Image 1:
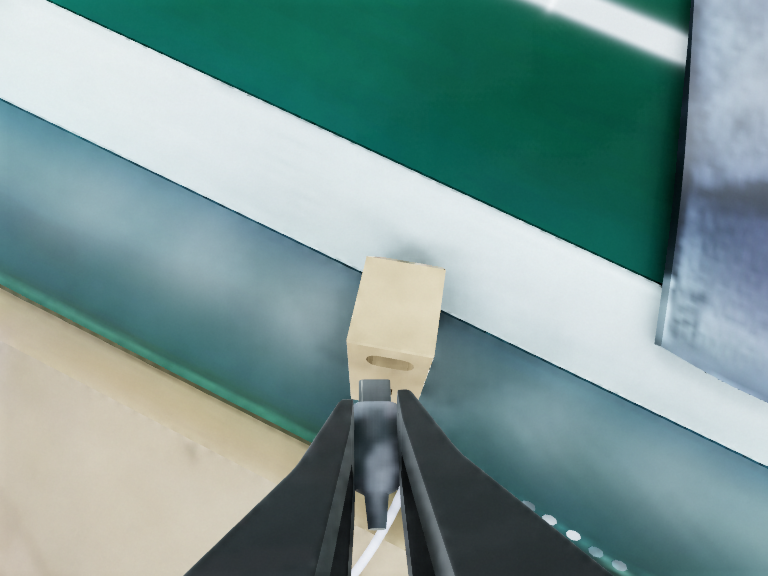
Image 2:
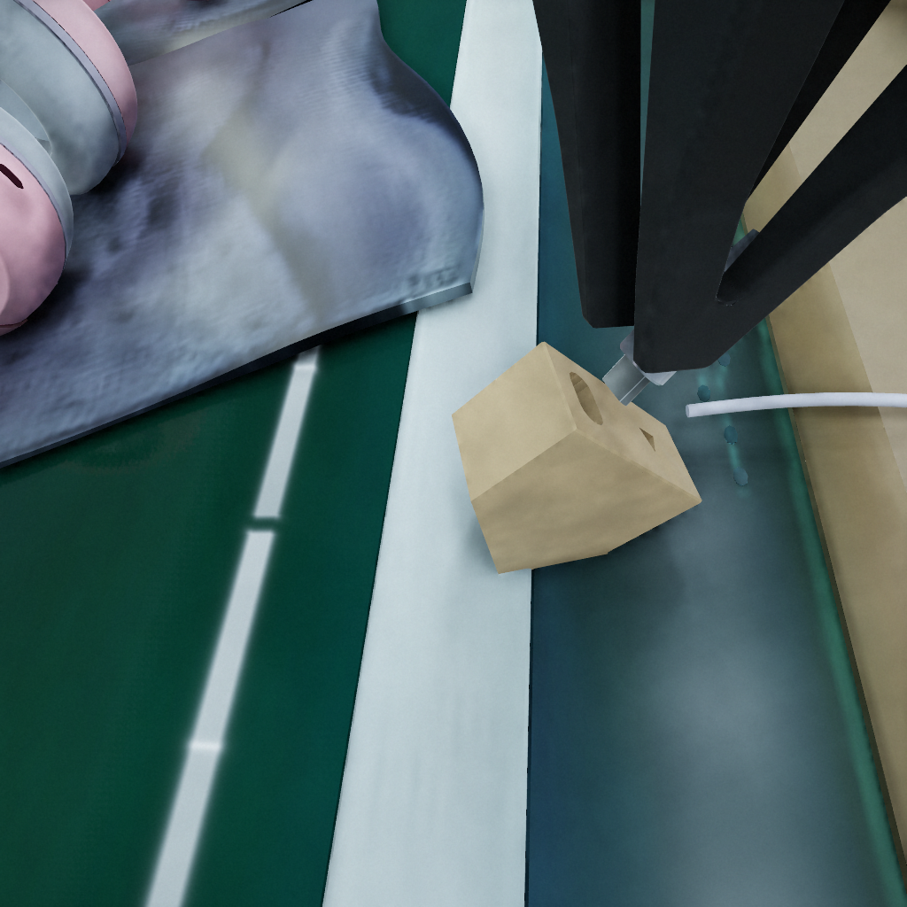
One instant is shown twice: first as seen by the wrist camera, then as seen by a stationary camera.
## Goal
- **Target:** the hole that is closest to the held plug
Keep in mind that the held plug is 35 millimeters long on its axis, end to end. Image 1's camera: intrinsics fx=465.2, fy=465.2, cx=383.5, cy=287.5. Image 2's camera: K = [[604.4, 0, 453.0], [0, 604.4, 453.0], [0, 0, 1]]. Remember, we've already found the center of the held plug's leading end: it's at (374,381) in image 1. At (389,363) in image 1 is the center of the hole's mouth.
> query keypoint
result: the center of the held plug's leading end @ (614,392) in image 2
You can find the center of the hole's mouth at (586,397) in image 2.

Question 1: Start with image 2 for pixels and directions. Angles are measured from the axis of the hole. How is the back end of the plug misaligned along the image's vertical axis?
Tilted up
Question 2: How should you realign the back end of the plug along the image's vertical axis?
Tilt it down
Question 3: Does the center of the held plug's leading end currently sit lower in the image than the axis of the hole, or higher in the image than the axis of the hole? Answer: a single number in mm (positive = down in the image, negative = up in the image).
2
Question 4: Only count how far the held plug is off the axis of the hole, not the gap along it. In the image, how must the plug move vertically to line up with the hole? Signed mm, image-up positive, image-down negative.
+2 mm
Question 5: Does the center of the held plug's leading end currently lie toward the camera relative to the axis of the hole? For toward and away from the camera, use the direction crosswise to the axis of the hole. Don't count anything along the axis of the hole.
yes
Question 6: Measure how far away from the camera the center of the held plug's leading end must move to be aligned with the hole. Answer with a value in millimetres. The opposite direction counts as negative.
2
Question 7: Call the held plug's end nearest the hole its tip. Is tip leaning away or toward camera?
toward
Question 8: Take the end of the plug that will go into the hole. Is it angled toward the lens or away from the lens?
Toward the lens
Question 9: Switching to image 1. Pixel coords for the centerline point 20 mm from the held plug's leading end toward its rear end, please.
(375,460)
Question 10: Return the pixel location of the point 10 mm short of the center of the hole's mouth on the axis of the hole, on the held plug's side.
(383,399)
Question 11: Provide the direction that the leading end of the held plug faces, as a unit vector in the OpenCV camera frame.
[-0.03, -0.83, 0.56]
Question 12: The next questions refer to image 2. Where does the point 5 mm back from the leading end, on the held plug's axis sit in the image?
(633,372)
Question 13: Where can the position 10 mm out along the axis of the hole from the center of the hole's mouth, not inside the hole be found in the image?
(628,367)
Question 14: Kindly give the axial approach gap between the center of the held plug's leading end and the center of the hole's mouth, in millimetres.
6
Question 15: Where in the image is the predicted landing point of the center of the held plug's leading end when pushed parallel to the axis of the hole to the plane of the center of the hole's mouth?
(589,409)
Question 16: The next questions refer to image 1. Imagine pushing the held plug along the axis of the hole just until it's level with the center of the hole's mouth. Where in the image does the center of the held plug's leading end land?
(378,360)
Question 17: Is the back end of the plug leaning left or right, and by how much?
Right, 11°
